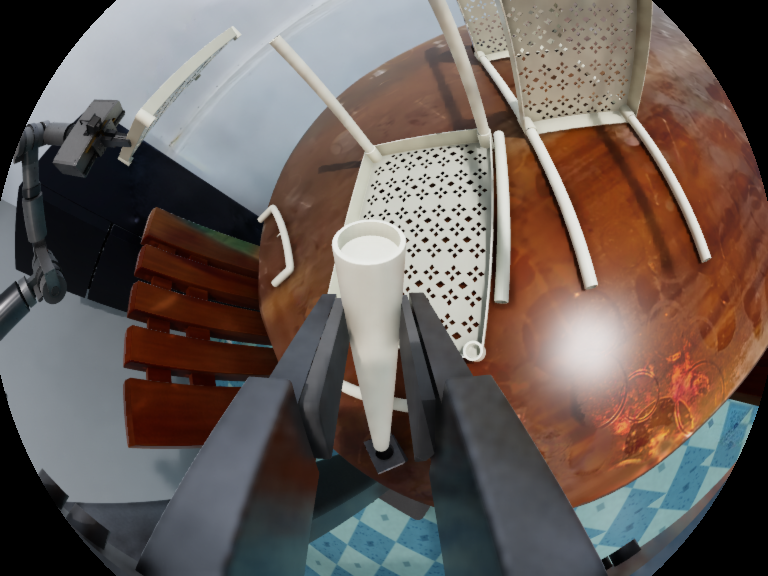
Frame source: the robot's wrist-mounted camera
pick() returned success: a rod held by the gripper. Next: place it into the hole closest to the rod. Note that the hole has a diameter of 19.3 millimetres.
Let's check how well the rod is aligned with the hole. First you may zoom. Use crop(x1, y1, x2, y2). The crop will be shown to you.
crop(330, 400, 430, 500)
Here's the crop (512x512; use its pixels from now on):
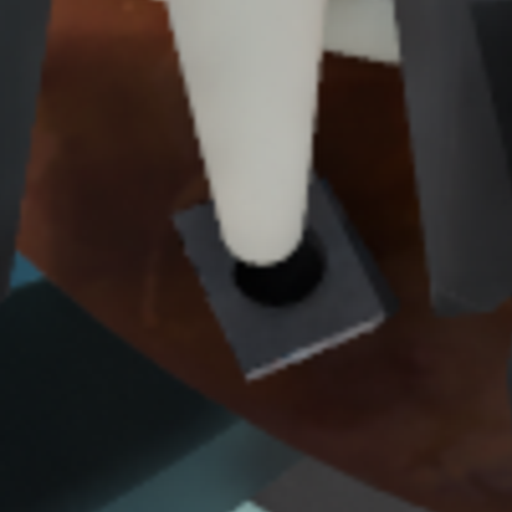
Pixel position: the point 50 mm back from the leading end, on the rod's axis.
(258, 179)
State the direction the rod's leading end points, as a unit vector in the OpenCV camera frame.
[0.00, 0.67, 0.74]
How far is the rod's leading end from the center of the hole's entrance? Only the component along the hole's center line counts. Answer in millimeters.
Unclear when looking along the axis: probably 0 to 28 mm. A side view would help.
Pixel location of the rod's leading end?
(262, 226)
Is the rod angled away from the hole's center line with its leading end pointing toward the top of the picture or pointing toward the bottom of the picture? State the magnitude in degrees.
Down, 1°
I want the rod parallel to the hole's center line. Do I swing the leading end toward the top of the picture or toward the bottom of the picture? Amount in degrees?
Up, 1°
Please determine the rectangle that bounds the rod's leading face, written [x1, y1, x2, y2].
[222, 188, 302, 264]
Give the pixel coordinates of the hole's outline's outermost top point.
(276, 214)
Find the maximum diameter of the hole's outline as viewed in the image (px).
99 px
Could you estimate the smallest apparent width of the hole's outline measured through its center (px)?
91 px
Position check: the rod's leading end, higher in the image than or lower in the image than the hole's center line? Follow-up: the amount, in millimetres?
Higher, 6.4 mm
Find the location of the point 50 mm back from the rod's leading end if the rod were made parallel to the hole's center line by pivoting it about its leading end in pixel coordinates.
(255, 182)
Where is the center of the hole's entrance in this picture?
(276, 260)
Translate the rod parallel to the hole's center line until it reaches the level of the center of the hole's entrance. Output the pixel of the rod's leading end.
(263, 230)
